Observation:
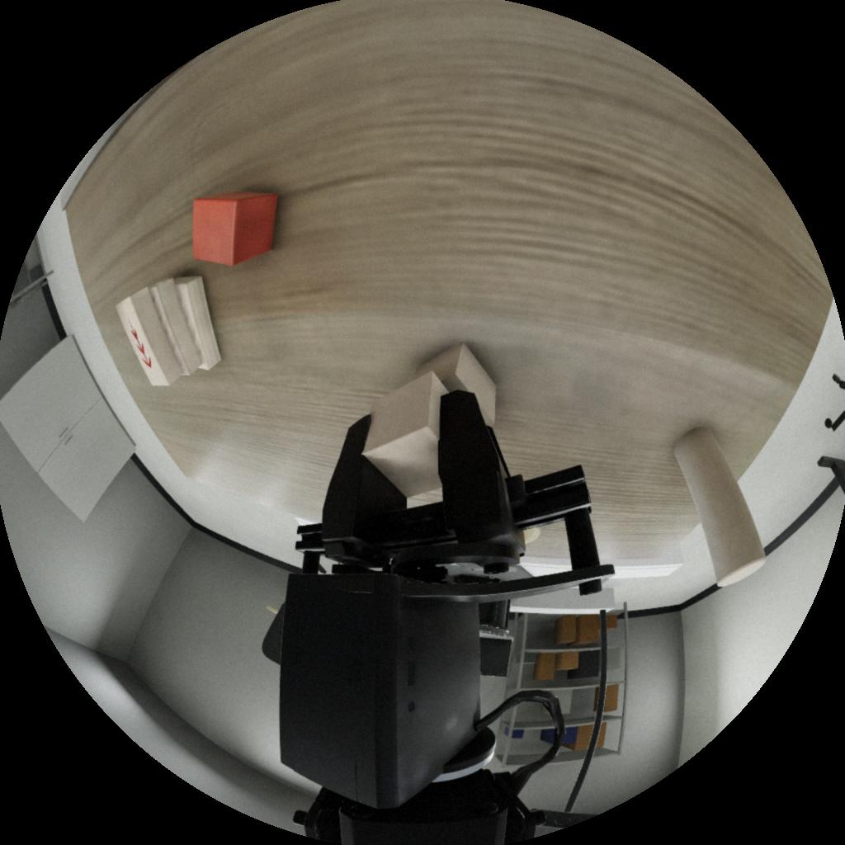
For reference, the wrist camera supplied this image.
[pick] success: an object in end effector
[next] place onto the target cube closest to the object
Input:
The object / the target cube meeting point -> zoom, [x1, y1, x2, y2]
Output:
[310, 290, 550, 530]
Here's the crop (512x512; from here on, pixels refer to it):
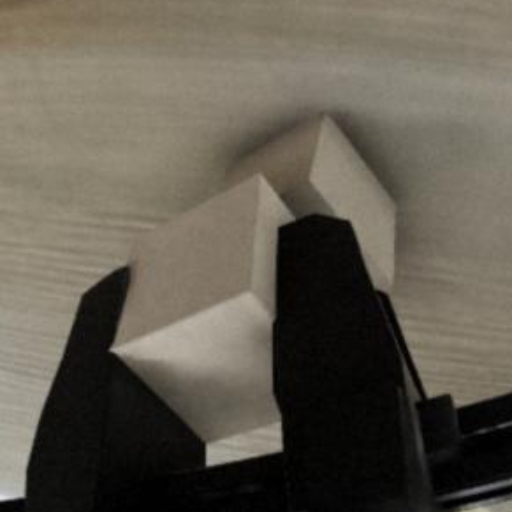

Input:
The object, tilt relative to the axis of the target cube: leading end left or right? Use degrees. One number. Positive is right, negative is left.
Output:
-7.9

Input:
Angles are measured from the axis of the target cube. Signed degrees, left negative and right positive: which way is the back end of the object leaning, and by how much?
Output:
+7.9°

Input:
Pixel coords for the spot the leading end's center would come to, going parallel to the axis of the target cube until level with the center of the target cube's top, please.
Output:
[243, 243]

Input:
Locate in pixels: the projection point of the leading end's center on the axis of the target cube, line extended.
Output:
[289, 281]

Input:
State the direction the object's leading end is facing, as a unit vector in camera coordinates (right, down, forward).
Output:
[0.07, -0.69, 0.72]

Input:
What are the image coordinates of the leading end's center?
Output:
[238, 259]

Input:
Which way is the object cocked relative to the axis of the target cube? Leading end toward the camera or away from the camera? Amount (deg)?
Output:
toward, 0.5°

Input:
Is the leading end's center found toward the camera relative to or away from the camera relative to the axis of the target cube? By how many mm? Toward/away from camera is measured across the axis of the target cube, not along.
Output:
toward, 2 mm

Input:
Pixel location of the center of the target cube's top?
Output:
[293, 265]

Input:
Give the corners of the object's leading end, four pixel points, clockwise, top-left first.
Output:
[131, 239], [260, 171], [341, 278], [220, 328]

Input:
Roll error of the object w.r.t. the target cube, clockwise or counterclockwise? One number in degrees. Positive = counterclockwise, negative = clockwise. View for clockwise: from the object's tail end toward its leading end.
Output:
-5.9

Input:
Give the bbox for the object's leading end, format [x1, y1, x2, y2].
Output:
[131, 171, 341, 328]

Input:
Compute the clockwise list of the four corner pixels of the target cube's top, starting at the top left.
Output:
[191, 244], [309, 178], [394, 286], [279, 335]

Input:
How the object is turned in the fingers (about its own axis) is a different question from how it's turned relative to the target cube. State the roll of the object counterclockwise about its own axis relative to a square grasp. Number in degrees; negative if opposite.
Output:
6.3

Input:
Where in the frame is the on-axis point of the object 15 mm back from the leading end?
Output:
[231, 317]
